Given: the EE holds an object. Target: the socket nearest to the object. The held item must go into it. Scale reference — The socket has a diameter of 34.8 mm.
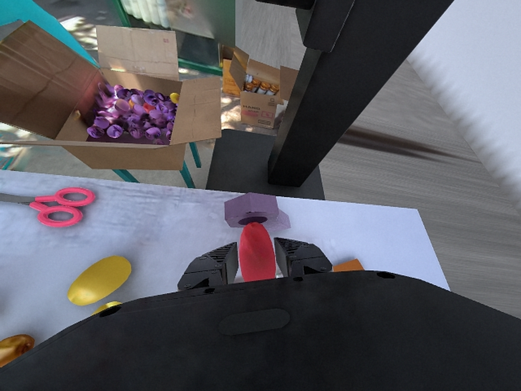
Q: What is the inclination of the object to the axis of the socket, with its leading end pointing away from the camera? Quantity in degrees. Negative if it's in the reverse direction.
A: 0
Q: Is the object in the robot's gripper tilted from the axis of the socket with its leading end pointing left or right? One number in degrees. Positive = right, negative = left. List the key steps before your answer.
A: Leading end at (253, 223)
50 mm back along its center line: (258, 269)
If it were straight, that would be at (258, 269)
The difference has a component of 0.3 px right
At about 0.95 px/mm, that's 0.3 / 0.95 = 0.3 mm
Its rear end leans asin(0.3 / 50) = 0° that way
=> 0
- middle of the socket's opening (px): (252, 221)
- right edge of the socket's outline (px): (267, 219)
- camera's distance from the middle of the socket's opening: 17.9 cm
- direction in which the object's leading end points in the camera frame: [-0.14, -0.89, 0.42]
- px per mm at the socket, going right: 0.9
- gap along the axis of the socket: 0.6 mm
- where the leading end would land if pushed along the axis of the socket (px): (252, 222)
